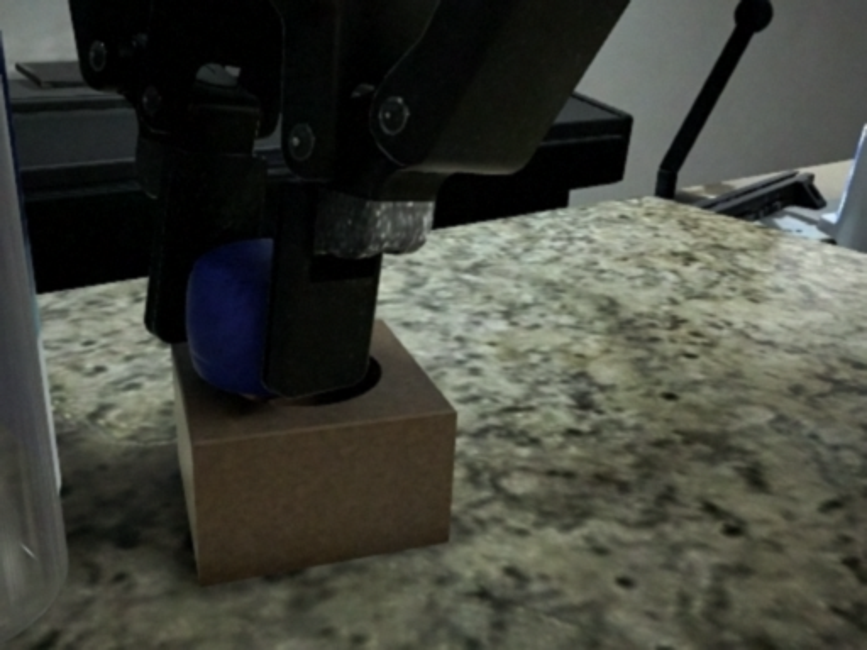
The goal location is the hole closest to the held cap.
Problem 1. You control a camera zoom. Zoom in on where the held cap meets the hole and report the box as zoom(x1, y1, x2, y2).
zoom(70, 120, 420, 470)
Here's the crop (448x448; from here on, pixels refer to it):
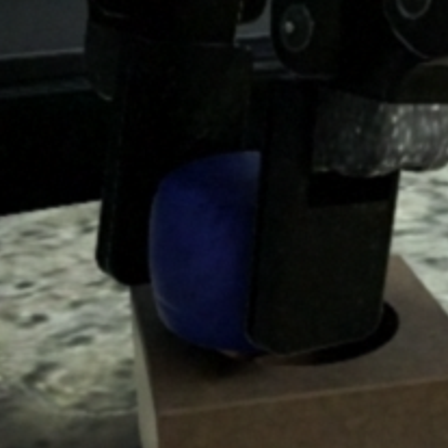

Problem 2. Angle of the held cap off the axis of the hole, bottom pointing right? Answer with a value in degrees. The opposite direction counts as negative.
0

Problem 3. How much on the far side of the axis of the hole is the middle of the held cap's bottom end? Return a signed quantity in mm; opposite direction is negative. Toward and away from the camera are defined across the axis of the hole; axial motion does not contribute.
-2.5

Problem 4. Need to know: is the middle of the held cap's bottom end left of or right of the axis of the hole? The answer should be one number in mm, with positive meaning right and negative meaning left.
-6.7

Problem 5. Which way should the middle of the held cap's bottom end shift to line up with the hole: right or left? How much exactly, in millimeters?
Right, 6.7 mm
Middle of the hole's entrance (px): (300, 320)
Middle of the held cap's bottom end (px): (257, 312)
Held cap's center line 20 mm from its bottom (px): (253, 193)
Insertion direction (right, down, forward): [-0.05, 0.93, 0.37]
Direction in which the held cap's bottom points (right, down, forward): [-0.04, 0.92, 0.39]
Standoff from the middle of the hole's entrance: 2.7 mm
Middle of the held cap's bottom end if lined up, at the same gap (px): (299, 305)
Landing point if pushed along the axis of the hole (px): (257, 328)
